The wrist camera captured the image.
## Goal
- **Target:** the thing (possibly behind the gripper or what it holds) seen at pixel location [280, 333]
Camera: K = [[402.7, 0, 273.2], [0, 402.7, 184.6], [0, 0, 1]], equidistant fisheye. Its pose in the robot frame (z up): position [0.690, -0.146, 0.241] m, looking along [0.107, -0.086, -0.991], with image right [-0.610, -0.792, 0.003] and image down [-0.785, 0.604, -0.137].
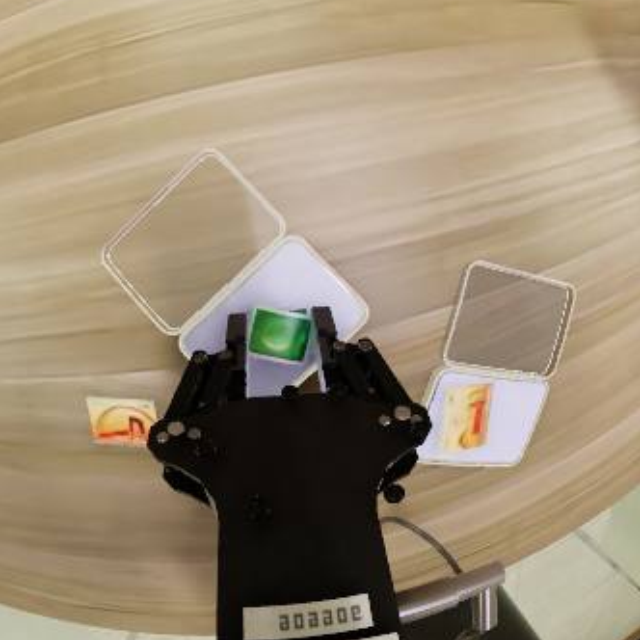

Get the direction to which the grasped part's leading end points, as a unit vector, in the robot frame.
[-0.01, 0.02, -1.00]

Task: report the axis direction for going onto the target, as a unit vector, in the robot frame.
[0.00, 0.00, -1.00]

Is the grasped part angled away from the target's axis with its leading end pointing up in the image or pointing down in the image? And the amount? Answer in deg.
Can't tell exactly from this view: probably between 12 degrees up and 20 degrees down. I'd look again from closer, or from another side.

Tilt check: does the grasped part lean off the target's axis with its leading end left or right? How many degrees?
Unclear from this view: probably between 10 degrees left and 22 degrees right. I'd look again from closer, or from another side.

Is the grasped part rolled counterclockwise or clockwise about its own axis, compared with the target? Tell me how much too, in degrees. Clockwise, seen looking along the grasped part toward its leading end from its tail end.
clockwise, 19 degrees

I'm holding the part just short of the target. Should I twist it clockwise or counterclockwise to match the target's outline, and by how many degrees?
Counterclockwise, 19 degrees.

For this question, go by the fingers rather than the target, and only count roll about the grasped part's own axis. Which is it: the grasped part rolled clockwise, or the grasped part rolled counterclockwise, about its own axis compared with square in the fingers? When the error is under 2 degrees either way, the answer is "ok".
clockwise
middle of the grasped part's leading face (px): [280, 335]
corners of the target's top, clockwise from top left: [246, 310], [309, 303], [314, 353], [252, 360]
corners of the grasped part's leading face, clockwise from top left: [254, 303], [317, 316], [305, 366], [242, 353]
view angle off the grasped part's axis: 12 degrees

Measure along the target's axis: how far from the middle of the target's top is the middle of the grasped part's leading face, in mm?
Unclear from nearly end-on: probably 0 to 19 mm. A side view would settle it.
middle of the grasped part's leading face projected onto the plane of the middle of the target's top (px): [279, 333]
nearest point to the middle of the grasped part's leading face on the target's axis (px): [280, 335]
